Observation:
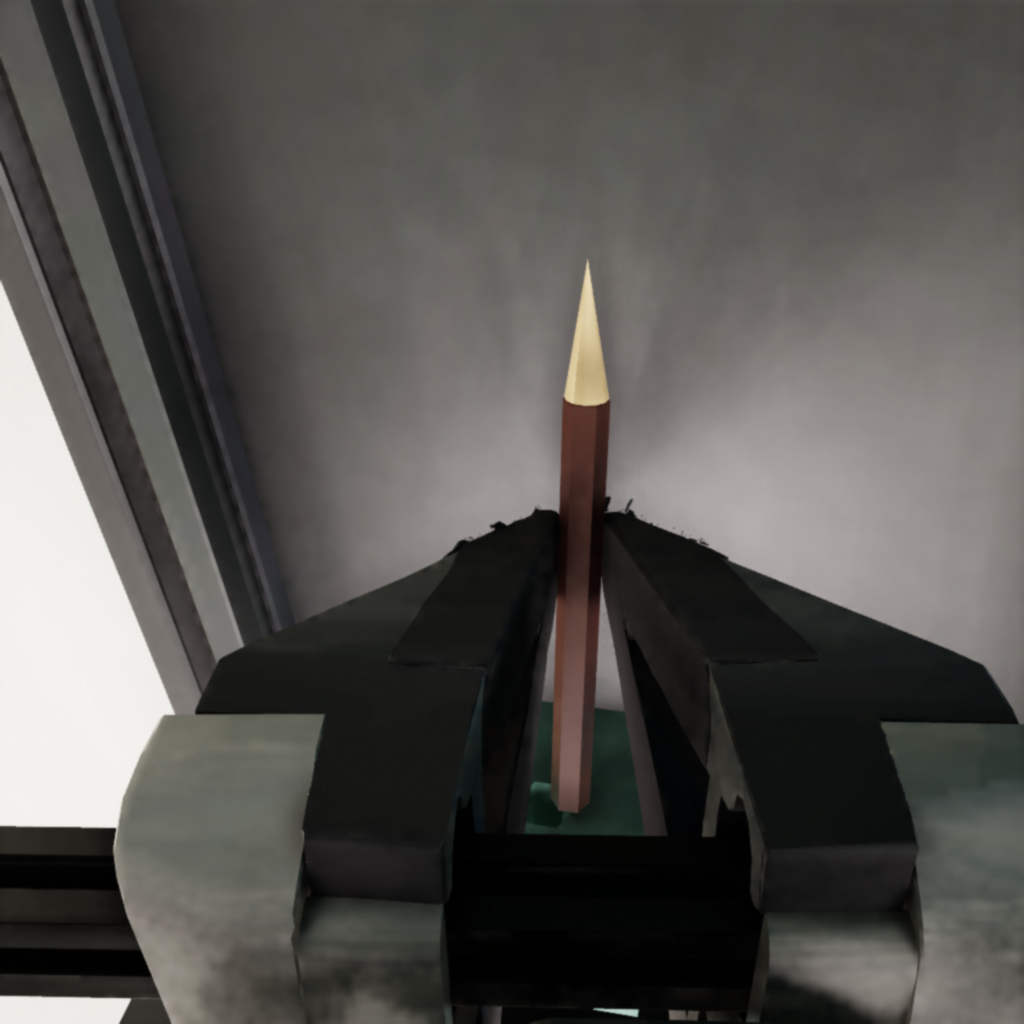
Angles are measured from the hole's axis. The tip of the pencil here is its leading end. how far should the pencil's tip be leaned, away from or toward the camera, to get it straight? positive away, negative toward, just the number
+8°
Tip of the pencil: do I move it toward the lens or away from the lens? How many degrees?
Away from the lens, 8°
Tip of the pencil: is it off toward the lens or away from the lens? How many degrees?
Toward the lens, 8°
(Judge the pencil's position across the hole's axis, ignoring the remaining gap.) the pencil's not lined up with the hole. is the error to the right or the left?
to the right
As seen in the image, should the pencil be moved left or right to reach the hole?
Left
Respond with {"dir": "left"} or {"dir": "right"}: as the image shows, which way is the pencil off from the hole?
{"dir": "right"}
